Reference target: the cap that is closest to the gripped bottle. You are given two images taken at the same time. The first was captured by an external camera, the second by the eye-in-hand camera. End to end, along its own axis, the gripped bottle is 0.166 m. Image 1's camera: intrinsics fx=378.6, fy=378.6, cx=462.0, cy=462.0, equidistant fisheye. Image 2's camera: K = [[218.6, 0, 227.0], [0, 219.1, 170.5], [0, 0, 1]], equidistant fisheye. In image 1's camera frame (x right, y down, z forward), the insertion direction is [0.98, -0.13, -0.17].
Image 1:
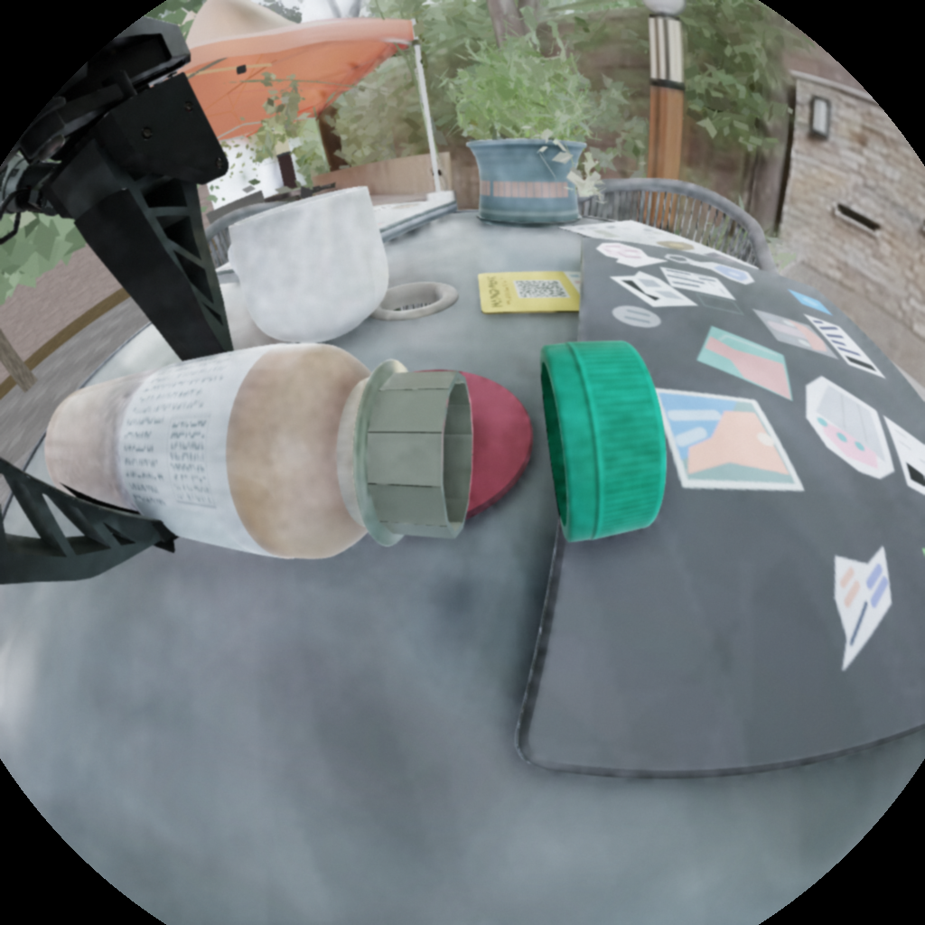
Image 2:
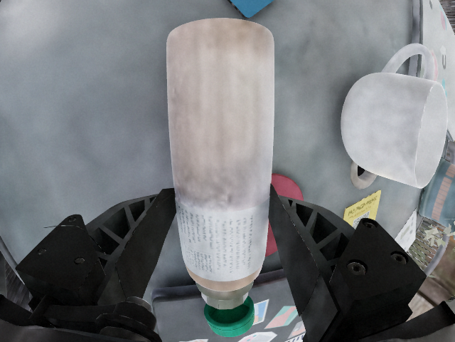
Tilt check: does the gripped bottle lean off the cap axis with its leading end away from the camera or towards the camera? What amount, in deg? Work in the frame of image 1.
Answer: 1 degree towards
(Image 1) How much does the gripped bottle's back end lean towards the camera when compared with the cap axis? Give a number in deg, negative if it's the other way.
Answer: -1
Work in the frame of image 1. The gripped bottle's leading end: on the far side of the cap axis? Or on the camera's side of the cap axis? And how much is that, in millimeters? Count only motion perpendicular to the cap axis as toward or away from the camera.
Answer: 0.1 mm to the camera's side
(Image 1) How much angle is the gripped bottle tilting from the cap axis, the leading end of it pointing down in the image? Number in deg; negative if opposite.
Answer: 9
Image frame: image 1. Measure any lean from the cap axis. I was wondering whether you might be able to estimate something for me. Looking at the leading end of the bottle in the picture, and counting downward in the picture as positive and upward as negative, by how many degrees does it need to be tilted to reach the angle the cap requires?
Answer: -9°
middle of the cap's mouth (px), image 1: (554, 444)
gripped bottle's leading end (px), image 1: (460, 454)
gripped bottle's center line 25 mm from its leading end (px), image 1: (353, 452)
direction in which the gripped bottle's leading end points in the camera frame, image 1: [0.98, 0.03, -0.18]
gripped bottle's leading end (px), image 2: (224, 291)
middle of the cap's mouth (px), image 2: (228, 307)
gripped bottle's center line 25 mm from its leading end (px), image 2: (224, 268)
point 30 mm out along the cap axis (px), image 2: (222, 282)
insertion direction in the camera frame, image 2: [0.16, 0.95, 0.25]
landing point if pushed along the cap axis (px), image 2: (228, 307)
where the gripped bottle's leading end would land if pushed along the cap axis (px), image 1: (554, 442)
